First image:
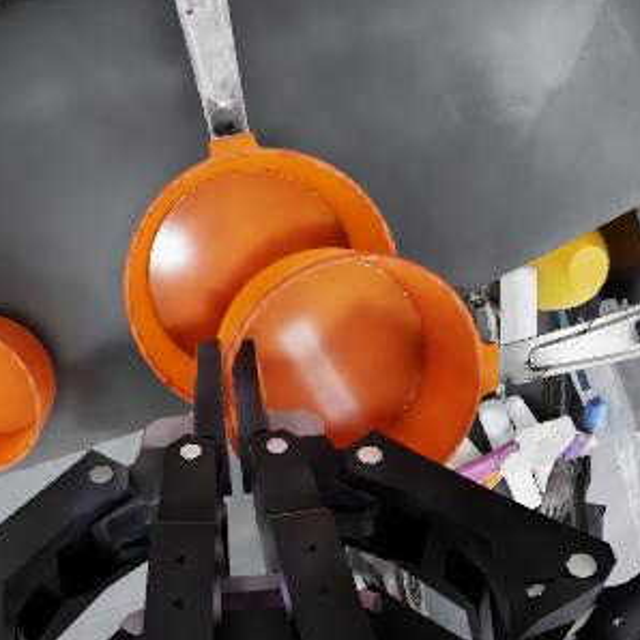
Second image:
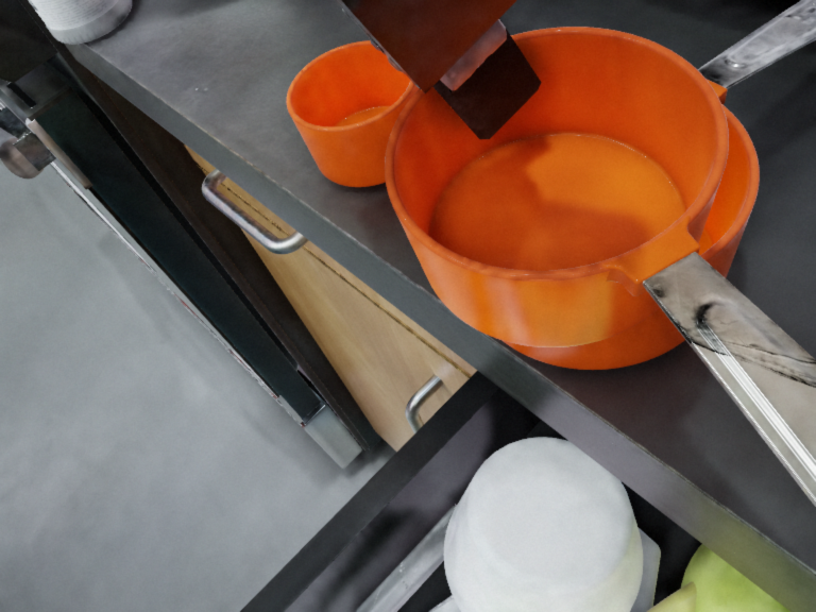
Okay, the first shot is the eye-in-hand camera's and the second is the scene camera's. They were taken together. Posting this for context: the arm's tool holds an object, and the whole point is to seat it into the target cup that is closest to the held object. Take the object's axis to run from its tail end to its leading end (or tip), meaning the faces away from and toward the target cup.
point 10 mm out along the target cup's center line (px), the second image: [588, 141]
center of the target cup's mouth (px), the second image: [588, 167]
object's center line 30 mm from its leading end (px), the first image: [356, 386]
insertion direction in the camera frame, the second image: [0.22, 0.55, 0.80]
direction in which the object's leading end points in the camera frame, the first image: [-0.28, 0.04, 0.96]
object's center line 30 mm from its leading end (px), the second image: [546, 151]
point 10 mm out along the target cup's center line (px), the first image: [269, 293]
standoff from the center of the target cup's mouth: 4.7 mm
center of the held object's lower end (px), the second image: [552, 230]
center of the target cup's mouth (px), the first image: [265, 289]
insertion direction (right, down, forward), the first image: [-0.23, 0.07, 0.97]

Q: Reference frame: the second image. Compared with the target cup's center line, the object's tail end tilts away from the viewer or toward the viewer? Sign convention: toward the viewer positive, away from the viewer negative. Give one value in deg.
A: 3.5

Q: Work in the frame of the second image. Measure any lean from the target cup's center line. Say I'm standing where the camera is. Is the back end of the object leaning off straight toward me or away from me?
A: Toward

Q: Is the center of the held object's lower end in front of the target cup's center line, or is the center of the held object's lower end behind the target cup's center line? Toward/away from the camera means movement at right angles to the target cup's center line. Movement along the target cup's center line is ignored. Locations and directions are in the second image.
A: in front

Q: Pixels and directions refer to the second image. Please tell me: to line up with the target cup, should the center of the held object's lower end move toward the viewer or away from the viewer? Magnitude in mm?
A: away, 26.6 mm
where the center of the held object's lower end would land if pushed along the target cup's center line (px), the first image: [323, 354]
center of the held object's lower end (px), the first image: [326, 358]
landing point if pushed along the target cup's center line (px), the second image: [552, 241]
